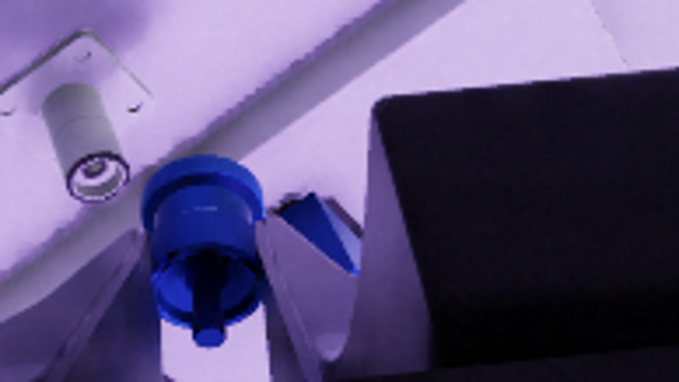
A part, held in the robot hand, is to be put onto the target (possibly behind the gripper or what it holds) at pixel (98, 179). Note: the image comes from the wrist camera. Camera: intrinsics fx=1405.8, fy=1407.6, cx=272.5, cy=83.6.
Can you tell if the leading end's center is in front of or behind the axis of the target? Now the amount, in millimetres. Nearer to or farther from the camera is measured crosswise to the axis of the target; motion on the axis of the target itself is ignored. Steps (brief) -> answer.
Leading end at [201, 199], target at [98, 179]
Gap along the axis ≈ 13.4 mm
Pushed straight on, it lands at [170, 129]
Its miss has a component of 19.6 px toward the viewer
Scale that way ≈ 5.69 px/mm
Offset = 19.6 / 5.69 = 3.4 mm
Answer: in front, 3.4 mm
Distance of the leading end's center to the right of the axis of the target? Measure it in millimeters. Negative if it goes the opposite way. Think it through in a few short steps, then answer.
Leading end at [201, 199], target at [98, 179]
Gap along the axis ≈ 13.4 mm
Pushed straight on, it lands at [170, 129]
Its miss has a component of 85.9 px to the right
Scale that way ≈ 7.92 px/mm
Offset = 85.9 / 7.92 = 10.8 mm
Answer: 10.8
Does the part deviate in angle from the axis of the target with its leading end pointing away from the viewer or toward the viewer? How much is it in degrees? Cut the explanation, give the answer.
away, 6 degrees
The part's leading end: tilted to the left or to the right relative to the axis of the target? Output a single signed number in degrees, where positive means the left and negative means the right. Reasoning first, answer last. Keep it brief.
Leading end at [201, 199]
20 mm back along its center line: [208, 322]
If it were straight, that would be at [255, 321]
The difference has a component of 44.7 px to the left
At about 9.22 px/mm, that's 44.7 / 9.22 = 4.8 mm
Its tail end leans asin(4.8 / 20) = 14° that way, so its leading end points to the right
Answer: -14
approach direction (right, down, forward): [-0.33, -0.61, 0.72]
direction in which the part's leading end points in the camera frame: [-0.07, -0.60, 0.80]
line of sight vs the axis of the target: 44 degrees
